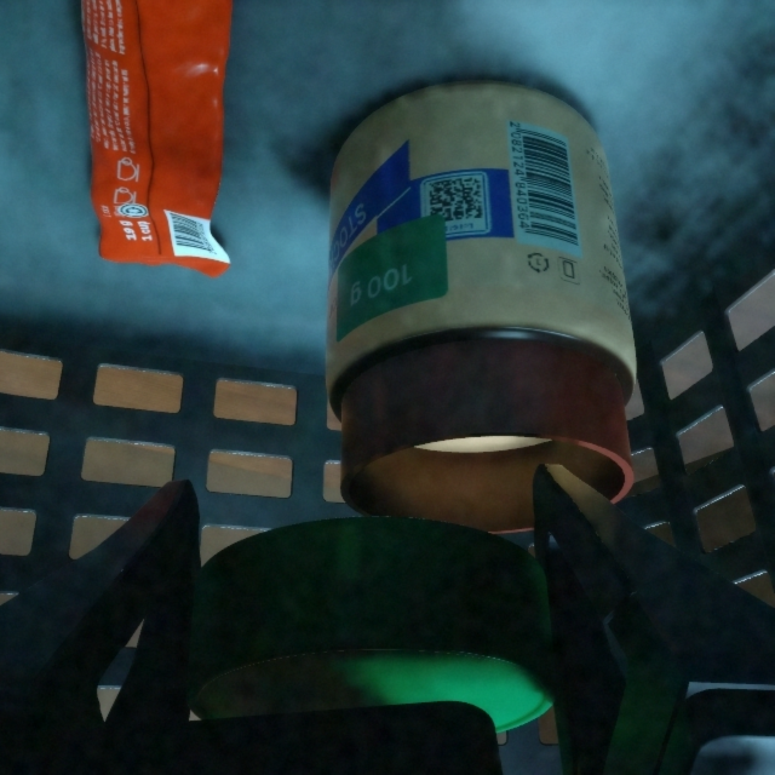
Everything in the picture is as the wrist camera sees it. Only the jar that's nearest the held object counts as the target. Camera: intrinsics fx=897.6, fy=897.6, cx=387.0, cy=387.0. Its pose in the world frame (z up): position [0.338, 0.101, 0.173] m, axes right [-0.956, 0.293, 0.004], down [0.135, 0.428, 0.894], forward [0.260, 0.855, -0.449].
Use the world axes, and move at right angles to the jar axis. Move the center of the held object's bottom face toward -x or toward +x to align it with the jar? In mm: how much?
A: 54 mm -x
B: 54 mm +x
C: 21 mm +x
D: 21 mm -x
D
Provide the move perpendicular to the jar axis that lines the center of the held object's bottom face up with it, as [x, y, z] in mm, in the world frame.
[-21.2, 9.6, 0.0]
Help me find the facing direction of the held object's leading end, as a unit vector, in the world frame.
[0.05, 0.13, -0.99]
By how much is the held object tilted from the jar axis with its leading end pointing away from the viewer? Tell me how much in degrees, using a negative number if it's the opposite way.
8
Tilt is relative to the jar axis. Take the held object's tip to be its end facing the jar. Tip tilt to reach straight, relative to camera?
8° toward the camera.
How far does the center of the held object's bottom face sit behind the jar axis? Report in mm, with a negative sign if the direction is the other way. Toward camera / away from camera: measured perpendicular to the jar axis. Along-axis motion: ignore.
-4
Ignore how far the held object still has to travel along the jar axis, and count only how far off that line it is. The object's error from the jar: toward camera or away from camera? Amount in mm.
Toward camera, 4 mm.
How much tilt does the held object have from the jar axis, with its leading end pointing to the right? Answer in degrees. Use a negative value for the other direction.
-1
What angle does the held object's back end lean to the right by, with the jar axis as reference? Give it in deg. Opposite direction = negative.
1
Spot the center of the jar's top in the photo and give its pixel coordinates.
(485, 490)
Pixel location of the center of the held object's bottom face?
(371, 593)
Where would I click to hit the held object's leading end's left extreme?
(199, 599)
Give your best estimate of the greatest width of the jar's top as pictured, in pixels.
293
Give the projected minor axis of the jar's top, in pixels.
100
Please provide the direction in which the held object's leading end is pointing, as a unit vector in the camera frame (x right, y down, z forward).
[-0.02, -0.82, 0.57]
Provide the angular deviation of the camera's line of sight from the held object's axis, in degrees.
68
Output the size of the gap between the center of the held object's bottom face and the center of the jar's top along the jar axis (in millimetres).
22
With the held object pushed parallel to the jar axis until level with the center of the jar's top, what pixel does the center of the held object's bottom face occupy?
(371, 486)
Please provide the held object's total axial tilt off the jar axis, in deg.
8
